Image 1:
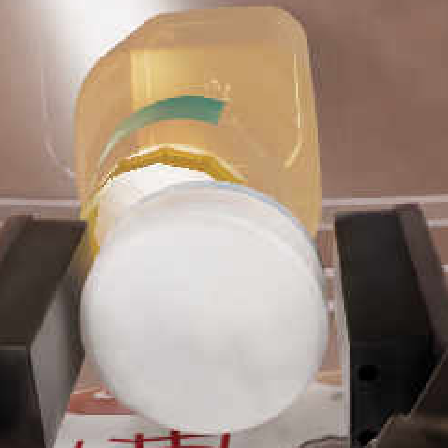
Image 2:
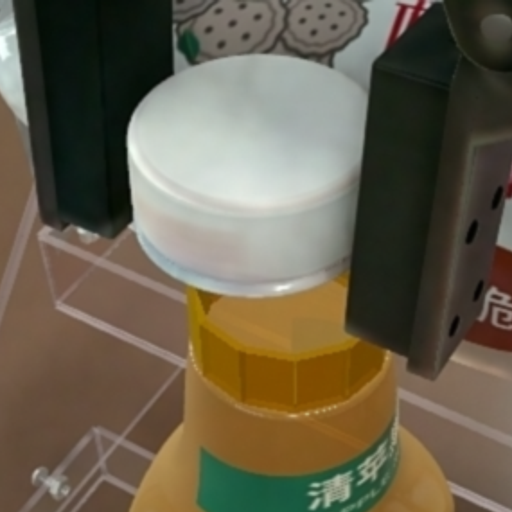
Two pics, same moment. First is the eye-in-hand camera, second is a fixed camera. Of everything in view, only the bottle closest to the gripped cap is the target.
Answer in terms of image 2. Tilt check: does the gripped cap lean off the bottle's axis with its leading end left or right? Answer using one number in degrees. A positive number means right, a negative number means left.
-0.1
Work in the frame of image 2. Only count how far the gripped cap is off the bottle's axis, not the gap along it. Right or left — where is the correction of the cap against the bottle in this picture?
Right
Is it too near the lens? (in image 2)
No
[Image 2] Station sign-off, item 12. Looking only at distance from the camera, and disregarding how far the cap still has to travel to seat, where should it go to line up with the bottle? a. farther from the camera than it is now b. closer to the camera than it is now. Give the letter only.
b
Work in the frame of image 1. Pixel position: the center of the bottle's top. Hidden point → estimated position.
[166, 254]
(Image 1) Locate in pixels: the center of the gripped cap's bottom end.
[209, 290]
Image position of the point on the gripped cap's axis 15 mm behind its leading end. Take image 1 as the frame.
[203, 326]
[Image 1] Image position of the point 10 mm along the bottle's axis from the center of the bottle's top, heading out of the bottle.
[159, 273]
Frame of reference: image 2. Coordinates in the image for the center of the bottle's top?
[290, 282]
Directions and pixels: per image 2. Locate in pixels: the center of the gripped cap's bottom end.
[257, 212]
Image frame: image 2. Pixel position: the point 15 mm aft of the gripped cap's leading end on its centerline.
[255, 135]
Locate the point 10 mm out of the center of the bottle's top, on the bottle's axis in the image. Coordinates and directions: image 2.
[290, 235]
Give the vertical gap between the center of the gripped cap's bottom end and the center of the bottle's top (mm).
8 mm
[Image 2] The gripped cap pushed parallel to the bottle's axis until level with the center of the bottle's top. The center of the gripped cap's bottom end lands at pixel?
[258, 251]
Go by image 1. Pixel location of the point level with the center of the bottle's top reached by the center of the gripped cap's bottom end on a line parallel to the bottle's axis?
[213, 272]
